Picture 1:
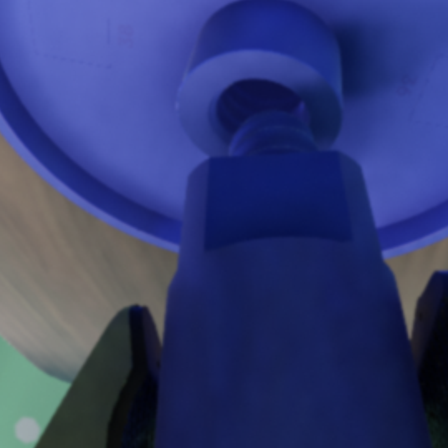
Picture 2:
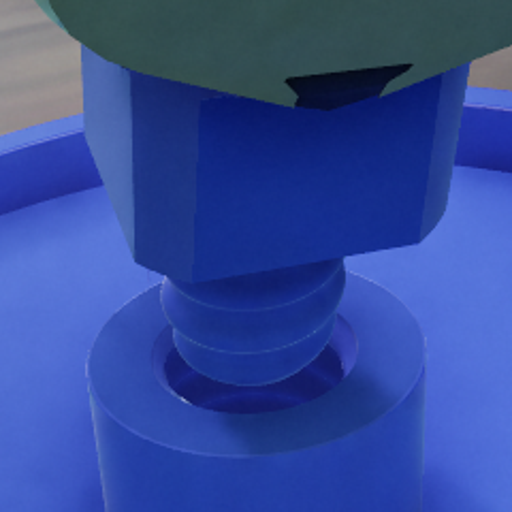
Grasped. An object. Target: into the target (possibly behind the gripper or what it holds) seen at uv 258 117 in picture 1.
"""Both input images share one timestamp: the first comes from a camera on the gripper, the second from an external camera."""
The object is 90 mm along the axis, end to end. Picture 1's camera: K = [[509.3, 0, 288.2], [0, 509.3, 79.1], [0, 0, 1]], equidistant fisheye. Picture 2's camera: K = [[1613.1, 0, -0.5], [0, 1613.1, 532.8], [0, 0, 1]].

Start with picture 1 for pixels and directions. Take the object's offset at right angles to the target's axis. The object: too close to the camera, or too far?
Too far
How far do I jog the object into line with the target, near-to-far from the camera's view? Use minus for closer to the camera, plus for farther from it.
-1.8 mm
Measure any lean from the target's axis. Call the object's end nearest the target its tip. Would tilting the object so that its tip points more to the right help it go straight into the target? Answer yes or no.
yes
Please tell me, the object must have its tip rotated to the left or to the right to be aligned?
To the right.
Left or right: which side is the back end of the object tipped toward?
Right
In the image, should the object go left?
Yes
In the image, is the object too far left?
No
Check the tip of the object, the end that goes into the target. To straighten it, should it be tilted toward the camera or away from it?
Toward the camera
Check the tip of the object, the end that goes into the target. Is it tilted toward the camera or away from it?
Away from it
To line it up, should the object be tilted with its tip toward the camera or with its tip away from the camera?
Tilt it 4° with its tip toward the camera.
